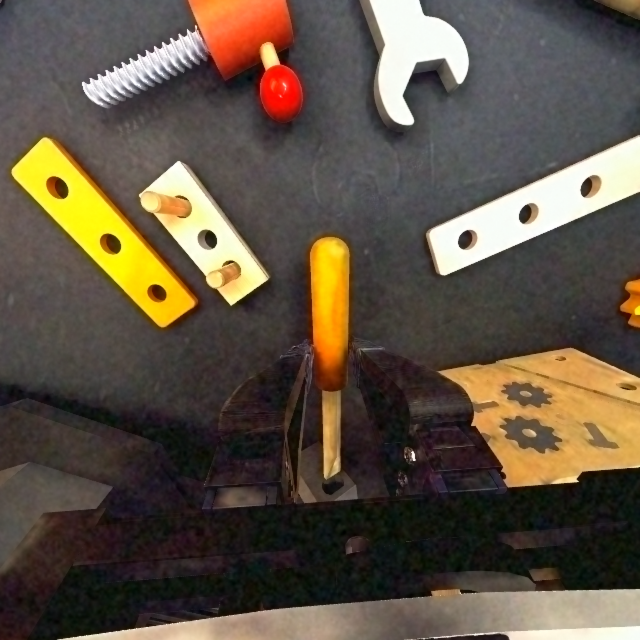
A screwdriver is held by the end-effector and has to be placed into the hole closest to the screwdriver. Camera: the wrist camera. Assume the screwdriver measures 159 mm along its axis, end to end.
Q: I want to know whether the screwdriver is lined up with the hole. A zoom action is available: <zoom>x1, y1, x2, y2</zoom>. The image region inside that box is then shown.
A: <zoom>290, 420, 390, 520</zoom>
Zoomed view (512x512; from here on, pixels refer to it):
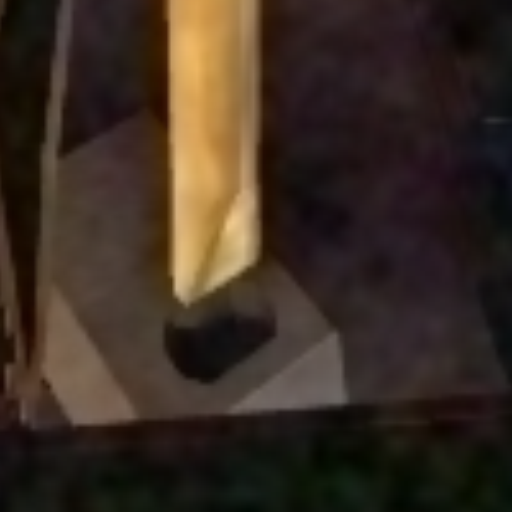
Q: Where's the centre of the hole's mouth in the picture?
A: x=219, y=327
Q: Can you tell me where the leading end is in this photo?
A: x=216, y=276
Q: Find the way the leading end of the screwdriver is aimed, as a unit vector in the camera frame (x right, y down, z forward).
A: [0.02, 0.94, 0.35]
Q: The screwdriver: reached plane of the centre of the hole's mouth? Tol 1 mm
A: yes
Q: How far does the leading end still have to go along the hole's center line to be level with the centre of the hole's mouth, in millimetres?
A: 1 mm
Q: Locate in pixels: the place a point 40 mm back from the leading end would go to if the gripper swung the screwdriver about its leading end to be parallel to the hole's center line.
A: x=181, y=46
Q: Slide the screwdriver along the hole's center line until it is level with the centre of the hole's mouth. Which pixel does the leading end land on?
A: x=216, y=281
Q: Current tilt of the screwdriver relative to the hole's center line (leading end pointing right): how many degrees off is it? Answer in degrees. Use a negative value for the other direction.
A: -5.8
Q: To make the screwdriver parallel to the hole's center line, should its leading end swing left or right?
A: right
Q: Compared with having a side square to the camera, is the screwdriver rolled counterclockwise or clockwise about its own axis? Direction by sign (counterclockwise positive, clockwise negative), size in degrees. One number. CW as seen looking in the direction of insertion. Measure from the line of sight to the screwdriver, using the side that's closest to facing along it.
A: 35.4
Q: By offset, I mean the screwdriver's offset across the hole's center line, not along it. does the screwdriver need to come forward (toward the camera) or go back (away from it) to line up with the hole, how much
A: forward, 7 mm
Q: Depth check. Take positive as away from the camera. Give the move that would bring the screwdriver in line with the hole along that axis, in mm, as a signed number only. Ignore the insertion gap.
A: -7
